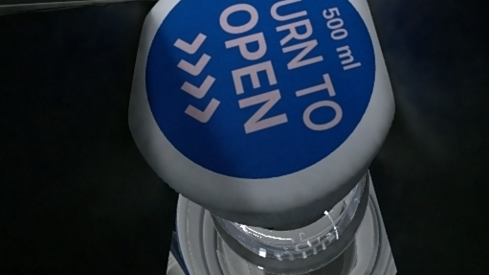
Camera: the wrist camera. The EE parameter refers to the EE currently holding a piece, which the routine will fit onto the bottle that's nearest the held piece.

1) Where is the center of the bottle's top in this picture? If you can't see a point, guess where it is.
(283, 154)
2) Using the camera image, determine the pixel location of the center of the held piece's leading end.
(271, 106)
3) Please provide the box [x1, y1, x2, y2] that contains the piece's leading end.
[162, 12, 380, 227]
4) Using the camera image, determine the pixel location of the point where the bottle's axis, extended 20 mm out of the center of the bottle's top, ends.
(273, 112)
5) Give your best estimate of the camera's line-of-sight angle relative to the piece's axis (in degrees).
18.2
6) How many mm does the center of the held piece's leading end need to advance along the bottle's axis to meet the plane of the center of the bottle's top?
Hard to tell when looking along the axis: roughly 6 to 17 mm. A look from the side would settle it.
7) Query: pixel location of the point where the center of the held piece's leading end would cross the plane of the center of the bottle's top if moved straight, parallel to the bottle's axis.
(276, 128)
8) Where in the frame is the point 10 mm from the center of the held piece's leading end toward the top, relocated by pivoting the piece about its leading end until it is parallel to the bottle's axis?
(264, 77)
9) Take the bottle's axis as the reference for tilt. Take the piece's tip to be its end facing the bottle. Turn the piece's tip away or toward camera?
toward
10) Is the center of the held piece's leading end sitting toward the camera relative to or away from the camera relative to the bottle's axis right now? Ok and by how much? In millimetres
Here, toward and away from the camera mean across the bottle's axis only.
4.5 mm away
